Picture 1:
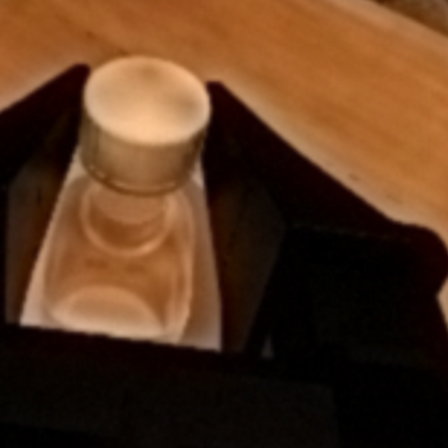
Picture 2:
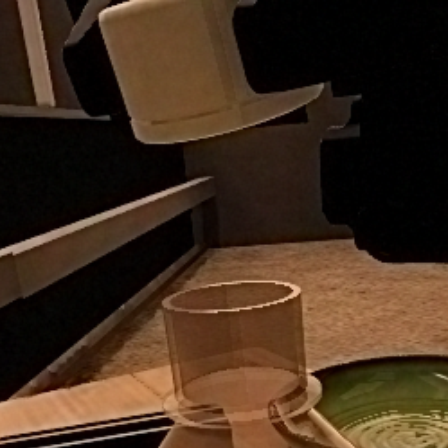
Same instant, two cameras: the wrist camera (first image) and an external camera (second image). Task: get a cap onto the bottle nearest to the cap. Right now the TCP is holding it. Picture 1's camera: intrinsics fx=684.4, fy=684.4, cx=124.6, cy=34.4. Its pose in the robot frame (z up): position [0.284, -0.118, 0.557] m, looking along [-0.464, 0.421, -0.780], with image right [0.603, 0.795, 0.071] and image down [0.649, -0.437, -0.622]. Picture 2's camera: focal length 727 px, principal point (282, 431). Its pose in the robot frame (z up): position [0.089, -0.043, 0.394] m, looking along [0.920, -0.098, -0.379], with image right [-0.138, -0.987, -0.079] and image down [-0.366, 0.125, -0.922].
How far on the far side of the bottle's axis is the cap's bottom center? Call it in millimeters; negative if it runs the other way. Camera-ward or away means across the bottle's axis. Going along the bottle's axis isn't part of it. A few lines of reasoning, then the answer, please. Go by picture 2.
Picture 2: bottom at (229, 113), bottle at (231, 295)
Picture 1: bottom at (138, 149), bottle at (130, 184)
Let g be the gap along the axis, d the offset away from picture 2's camera, and s the offset to the right in picture 2
s ≈ 2.8 mm
In picture 2 it looks 29.9 mm out along the axis: 0.98 g + 0.2 d = 29.9
In picture 1 it looks 9.2 mm out along the axis: 0.45 g - 0.66 d - 0.61 s = 9.2
Solving: g = 29.7 mm, d = 3.8 mm
So: 3.8
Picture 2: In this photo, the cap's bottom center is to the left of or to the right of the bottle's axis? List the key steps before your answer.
Bottom at (229, 113), bottle at (231, 295)
Gap along the axis ≈ 29.7 mm
Pushed straight on, it lands at (246, 289)
Its miss has a component of 15.7 px right
Scale that way ≈ 5.53 px/mm
Offset = 15.7 / 5.53 = 2.8 mm
So: Right
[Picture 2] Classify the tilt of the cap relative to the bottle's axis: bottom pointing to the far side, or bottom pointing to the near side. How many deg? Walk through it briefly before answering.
If it were straight, the cap would be seen about 92° from end-on
It's seen about 81° from end-on
Its rear end leans 92 - 81 = 11° to the near side, so its bottom points to the far side
So: Far side, 11 deg
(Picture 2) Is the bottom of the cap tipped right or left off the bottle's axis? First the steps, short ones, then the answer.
Bottom at (229, 113)
10 mm back along its center line: (212, 47)
If it were straight, that would be at (222, 46)
The difference has a component of 10.2 px left
At about 6.2 px/mm, that's 10.2 / 6.2 = 1.6 mm
Its rear end leans asin(1.6 / 10) = 9° that way, so its bottom points right
So: Right
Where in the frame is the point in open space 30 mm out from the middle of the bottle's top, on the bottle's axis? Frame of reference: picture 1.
(139, 133)
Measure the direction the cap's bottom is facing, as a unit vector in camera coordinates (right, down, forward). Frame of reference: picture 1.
[-0.10, 0.79, 0.60]
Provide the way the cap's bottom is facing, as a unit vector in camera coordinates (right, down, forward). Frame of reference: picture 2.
[0.23, 0.81, 0.54]
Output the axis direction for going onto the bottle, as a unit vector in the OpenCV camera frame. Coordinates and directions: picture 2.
[0.08, 0.92, 0.38]
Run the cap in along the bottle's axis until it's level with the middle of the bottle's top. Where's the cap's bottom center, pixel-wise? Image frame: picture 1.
(129, 198)
